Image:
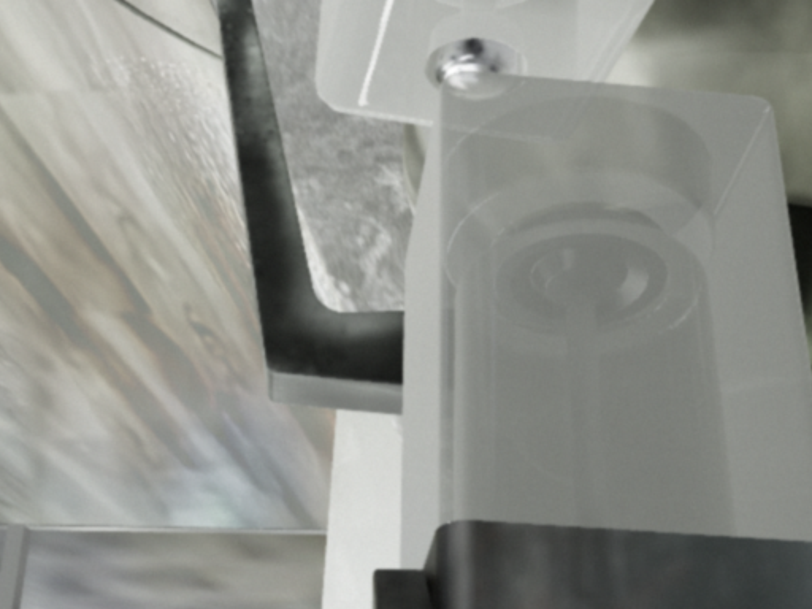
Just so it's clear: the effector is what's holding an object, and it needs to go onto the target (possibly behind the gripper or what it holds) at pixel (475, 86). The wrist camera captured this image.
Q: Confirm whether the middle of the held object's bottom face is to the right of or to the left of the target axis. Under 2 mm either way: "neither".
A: right
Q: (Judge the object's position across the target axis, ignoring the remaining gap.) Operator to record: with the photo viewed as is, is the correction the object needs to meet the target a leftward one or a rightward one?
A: Leftward
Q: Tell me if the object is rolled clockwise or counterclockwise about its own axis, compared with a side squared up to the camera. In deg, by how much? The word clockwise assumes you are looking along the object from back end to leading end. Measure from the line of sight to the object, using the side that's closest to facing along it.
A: clockwise, 15°
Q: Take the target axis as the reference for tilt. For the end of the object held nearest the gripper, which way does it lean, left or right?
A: right
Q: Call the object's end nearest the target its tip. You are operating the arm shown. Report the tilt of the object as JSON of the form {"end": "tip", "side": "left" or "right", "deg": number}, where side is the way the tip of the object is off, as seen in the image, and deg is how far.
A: {"end": "tip", "side": "left", "deg": 3}
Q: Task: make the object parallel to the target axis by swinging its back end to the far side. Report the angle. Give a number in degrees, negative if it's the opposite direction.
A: 9
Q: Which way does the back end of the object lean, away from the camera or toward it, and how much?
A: Toward the camera, 9 degrees.
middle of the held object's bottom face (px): (573, 188)
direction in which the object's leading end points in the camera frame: [0.03, -0.88, 0.47]
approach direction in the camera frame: [0.06, -0.94, 0.32]
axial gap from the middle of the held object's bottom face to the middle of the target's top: 18.2 mm
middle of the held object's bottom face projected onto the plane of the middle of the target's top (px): (575, 86)
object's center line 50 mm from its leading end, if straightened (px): (569, 501)
